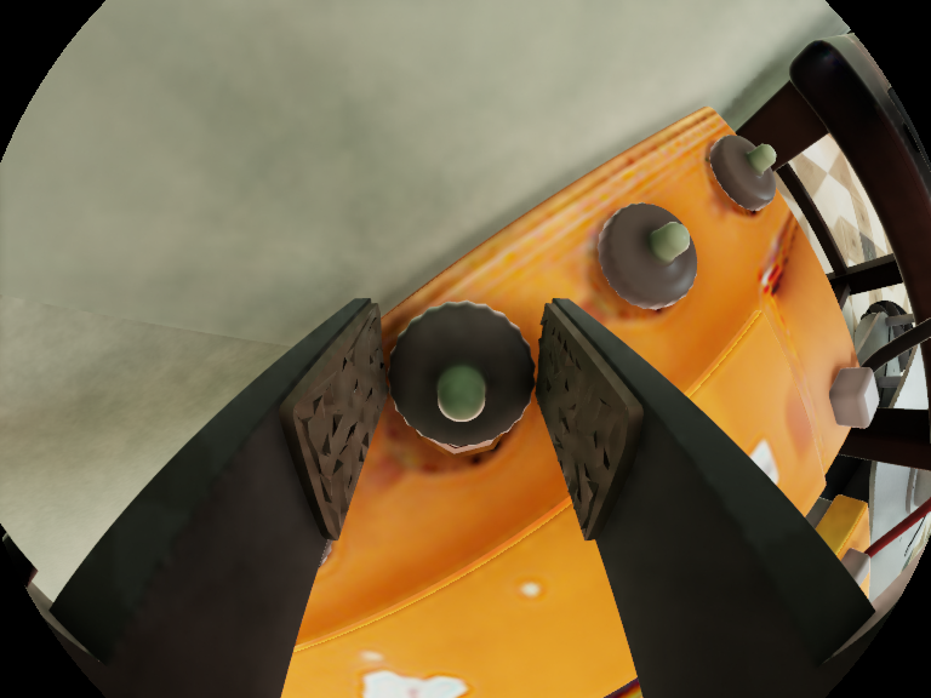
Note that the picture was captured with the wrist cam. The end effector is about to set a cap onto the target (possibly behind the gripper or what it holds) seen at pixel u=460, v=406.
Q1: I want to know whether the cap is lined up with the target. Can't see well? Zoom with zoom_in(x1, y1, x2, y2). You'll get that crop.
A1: zoom_in(310, 190, 650, 530)
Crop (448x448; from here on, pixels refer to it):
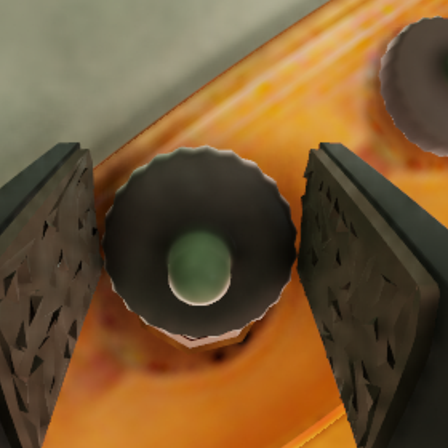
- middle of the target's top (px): (198, 284)
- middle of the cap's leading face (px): (199, 237)
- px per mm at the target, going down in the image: 4.7
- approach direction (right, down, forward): [0.01, 0.07, 1.00]

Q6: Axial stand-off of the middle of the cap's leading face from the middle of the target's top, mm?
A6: Can't tell exactly from nearly end-on: about 3 to 14 mm. A side view would settle it.
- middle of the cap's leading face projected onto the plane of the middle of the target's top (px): (200, 237)

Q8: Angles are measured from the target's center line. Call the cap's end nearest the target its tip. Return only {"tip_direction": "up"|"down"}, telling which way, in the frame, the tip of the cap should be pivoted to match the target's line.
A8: {"tip_direction": "down"}

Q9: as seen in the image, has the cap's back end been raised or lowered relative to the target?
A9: it's been lowered.

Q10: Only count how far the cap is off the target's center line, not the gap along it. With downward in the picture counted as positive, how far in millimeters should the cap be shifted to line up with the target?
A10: +10 mm

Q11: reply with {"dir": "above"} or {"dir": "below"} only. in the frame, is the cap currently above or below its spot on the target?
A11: {"dir": "above"}

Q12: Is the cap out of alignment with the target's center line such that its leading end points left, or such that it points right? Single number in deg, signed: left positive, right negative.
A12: 1
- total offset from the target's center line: 10 mm
